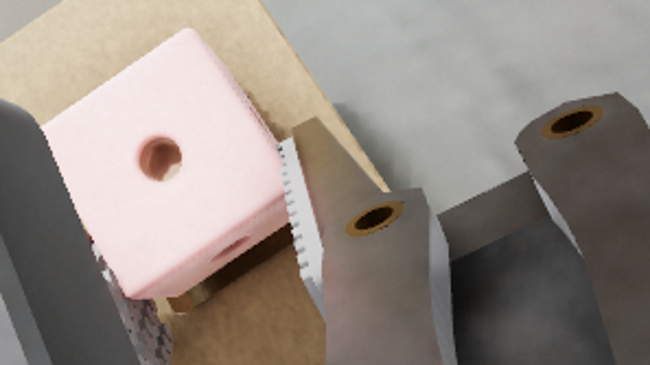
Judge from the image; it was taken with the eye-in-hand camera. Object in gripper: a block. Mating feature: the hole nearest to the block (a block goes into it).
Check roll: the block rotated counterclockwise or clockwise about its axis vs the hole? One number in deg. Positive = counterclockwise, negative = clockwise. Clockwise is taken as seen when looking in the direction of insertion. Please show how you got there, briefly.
Across its leading end, its midline runs from (130, 226) to (270, 131)
Matched to the hole, that would run from (130, 224) to (271, 132)
So it's rolled about 1° counterclockwise
Answer: 1
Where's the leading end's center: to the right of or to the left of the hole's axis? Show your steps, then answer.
Leading end at (200, 178), hole at (205, 193)
Gap along the axis ≈ 0.3 mm
Pushed straight in, it lands at (200, 178)
Its miss has a component of 4.6 px left
Scale that way ≈ 5.62 px/mm
Offset = 4.6 / 5.62 = 0.8 mm
Answer: Left
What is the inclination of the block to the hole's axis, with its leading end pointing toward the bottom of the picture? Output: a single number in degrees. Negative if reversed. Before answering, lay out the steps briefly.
Leading end at (200, 178)
20 mm back along its center line: (174, 166)
If it were straight, that would be at (172, 166)
The difference has a component of 0.3 px toward the top of the picture
At about 6.44 px/mm, that's 0.3 / 6.44 = 0.0 mm
Its back end leans asin(0.0 / 20) = 0° that way
Answer: 0
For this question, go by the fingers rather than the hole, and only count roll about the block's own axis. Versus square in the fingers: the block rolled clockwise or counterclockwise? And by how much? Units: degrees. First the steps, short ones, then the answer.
Across its leading end, its midline runs from (130, 226) to (270, 131)
Square in the fingers, that would run from (125, 216) to (276, 141)
So it's rolled about 8° counterclockwise
Answer: 8° counterclockwise
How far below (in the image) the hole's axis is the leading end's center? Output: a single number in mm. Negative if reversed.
-2.5
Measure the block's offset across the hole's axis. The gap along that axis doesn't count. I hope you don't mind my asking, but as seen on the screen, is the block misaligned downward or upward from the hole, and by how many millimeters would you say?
Upward, 2.5 mm
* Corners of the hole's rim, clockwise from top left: (91, 167), (232, 73), (327, 220), (177, 318)
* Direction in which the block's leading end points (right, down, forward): [0.21, 0.24, 0.95]
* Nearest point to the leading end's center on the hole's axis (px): (205, 193)
